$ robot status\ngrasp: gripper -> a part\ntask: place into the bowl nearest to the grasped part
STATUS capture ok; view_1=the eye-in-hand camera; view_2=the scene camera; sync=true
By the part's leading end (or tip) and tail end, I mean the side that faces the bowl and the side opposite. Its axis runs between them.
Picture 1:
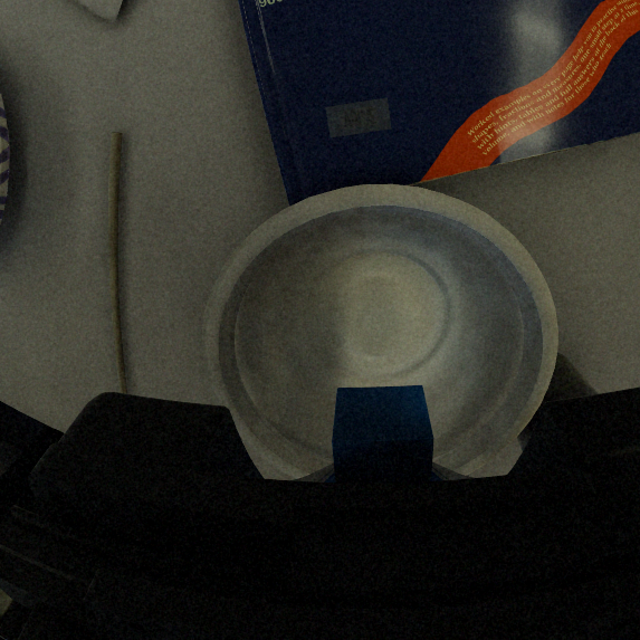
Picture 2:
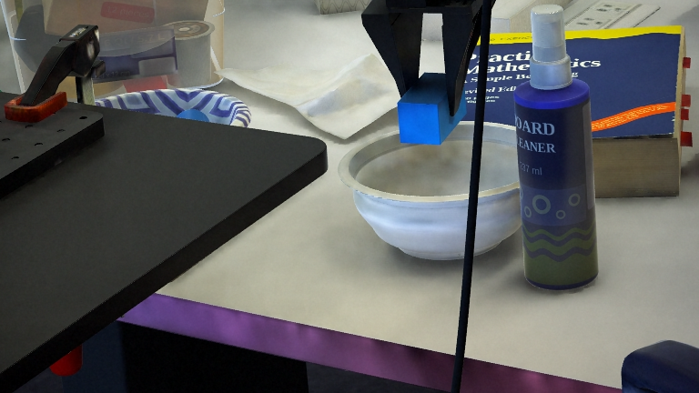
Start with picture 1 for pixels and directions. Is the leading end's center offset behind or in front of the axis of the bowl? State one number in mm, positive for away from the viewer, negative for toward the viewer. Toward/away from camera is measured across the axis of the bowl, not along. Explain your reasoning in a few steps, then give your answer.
Picture 1: leading end at [381, 450], bowl at [381, 368]
Picture 2: leading end at [433, 128], bowl at [446, 160]
Let g be the gap along the axis, d the offset away from picture 1's camera, and s the offset to the right in picture 1
s ≈ -1.8 mm
In picture 1 it looks 31.8 mm out along the axis: 0.5 g + 0.86 d + 0.01 s = 31.8
In picture 2 it looks 22.7 mm out along the axis: 0.93 g - 0.34 d - 0.11 s = 22.7
Solving: g = 31.1 mm, d = 18.9 mm
Answer: 18.9
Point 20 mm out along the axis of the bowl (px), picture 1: [382, 394]
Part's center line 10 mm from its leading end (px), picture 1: [382, 467]
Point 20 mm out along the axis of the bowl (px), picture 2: [444, 133]
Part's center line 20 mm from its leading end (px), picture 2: [431, 101]
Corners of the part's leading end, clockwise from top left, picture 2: [427, 111], [466, 113], [440, 145], [399, 143]
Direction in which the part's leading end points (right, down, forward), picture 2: [0.08, 0.92, 0.38]
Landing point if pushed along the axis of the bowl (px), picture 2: [436, 169]
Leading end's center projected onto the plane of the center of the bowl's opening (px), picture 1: [378, 405]
